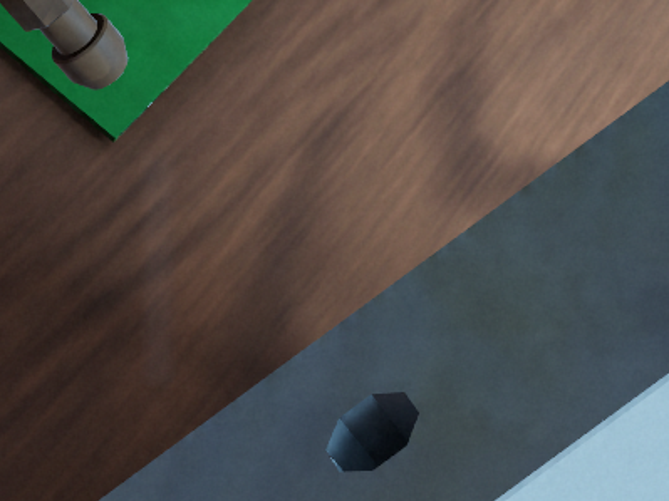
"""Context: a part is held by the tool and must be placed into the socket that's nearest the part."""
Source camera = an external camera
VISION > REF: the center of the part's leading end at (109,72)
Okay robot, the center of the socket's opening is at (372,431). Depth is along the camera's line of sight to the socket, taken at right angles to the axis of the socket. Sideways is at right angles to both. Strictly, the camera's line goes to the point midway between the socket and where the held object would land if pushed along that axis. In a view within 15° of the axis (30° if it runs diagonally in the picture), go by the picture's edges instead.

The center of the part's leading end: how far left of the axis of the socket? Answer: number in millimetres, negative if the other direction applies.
-1.9
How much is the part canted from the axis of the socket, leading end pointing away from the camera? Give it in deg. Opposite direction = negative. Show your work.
Leading end at (109,72)
10 mm back along its center line: (56,11)
If it were straight, that would be at (58,8)
The difference has a component of 1.0 px towards the camera
At about 3.7 px/mm, that's 1.0 / 3.7 = 0.3 mm
Its tail end leans asin(0.3 / 10) = 2° that way, so its leading end points away from the camera
Answer: +2
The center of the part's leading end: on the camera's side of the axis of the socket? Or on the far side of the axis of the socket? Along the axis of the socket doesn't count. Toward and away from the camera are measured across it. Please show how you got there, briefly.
Leading end at (109,72), socket at (372,431)
Gap along the axis ≈ 66.1 mm
Pushed straight in, it lands at (376,415)
Its miss has a component of 10.2 px away from the camera
Scale that way ≈ 4.46 px/mm
Offset = 10.2 / 4.46 = 2.3 mm
Answer: Far side
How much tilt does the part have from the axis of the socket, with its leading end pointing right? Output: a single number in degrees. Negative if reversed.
+3
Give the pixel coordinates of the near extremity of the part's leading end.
(118,84)
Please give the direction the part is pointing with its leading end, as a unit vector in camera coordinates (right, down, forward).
[0.48, 0.55, 0.69]
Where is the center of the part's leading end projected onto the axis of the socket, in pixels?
(101,89)
